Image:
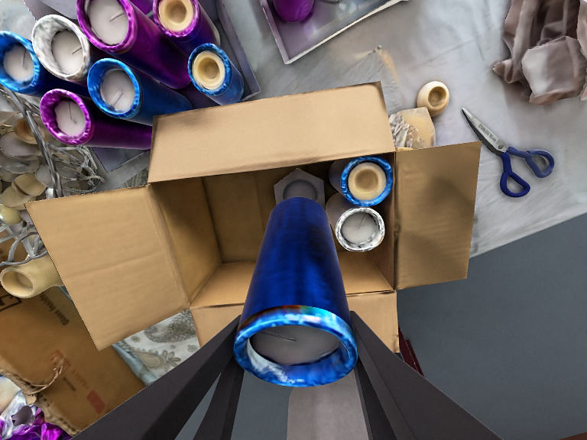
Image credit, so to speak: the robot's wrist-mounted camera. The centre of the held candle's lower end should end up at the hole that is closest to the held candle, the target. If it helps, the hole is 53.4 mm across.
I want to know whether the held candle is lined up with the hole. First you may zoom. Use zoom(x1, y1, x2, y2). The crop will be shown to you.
zoom(180, 110, 440, 370)
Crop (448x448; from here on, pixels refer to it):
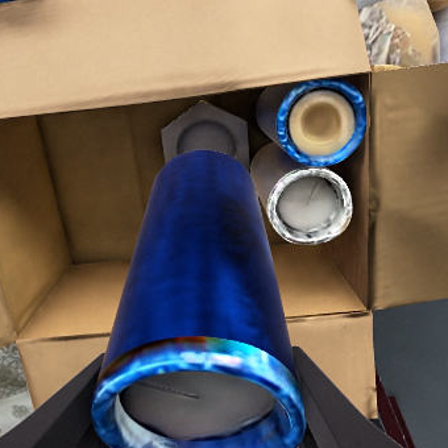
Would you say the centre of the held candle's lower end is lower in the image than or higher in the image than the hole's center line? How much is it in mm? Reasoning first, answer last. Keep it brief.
Leading end at [203, 195], hole at [205, 151]
Gap along the axis ≈ 129.9 mm
Pushed straight in, it lands at [205, 149]
Its miss has a component of 1.0 px toward the top of the picture
Scale that way ≈ 1.17 px/mm
Offset = 1.0 / 1.17 = 0.9 mm
Final answer: Higher, 0.9 mm
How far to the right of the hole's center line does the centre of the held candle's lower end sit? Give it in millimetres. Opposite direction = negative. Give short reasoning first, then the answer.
Leading end at [203, 195], hole at [205, 151]
Gap along the axis ≈ 129.9 mm
Pushed straight in, it lands at [205, 149]
Its miss has a component of 0.2 px to the left
Scale that way ≈ 1.18 px/mm
Offset = 0.2 / 1.18 = 0.2 mm
Final answer: -0.2
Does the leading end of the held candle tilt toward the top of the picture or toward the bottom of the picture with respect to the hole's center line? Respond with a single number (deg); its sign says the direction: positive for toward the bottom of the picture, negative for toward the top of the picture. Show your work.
Leading end at [203, 195]
50 mm back along its center line: [202, 262]
If it were straight, that would be at [201, 237]
The difference has a component of 27.2 px toward the bottom of the picture
At about 2.46 px/mm, that's 27.2 / 2.46 = 11.1 mm
Its tail end leans asin(11.1 / 50) = 13° that way, so its leading end points toward the top of the picture
Final answer: -13
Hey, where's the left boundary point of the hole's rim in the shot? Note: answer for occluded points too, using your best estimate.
[174, 150]
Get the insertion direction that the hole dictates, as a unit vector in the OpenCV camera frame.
[0.04, -0.28, 0.96]
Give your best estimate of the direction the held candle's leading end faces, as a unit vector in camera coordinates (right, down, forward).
[0.03, -0.49, 0.87]
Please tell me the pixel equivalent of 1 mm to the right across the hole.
1.2
